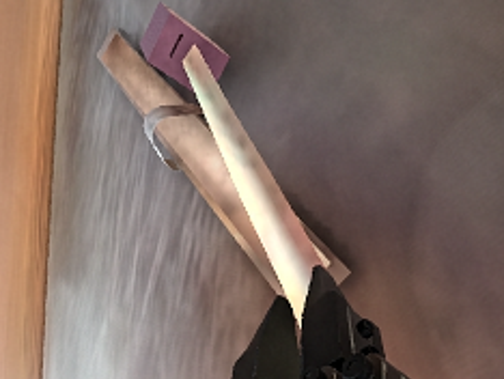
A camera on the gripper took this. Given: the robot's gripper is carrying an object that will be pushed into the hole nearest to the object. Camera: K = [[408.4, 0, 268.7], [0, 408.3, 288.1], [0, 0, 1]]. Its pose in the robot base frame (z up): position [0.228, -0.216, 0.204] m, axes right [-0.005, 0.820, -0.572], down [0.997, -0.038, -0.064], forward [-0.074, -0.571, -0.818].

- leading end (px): (188, 53)
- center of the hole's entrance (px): (175, 45)
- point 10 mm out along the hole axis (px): (178, 49)
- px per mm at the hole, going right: 1.7
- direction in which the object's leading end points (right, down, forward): [-0.37, -0.82, 0.44]
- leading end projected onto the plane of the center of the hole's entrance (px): (184, 47)
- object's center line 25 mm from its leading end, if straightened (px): (196, 63)
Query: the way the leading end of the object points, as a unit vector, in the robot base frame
[-0.85, -0.52, -0.09]
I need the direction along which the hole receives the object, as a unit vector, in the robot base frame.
[-0.68, -0.64, -0.37]
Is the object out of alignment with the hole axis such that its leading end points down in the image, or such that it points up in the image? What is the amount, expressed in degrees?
19.0° up
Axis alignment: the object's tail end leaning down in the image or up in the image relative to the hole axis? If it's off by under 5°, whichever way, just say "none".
down
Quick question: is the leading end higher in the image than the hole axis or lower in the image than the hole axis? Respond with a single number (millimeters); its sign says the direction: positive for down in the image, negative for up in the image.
1.3
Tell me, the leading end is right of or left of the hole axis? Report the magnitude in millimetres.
4.9 mm right
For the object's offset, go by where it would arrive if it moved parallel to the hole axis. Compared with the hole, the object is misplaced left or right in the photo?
Right
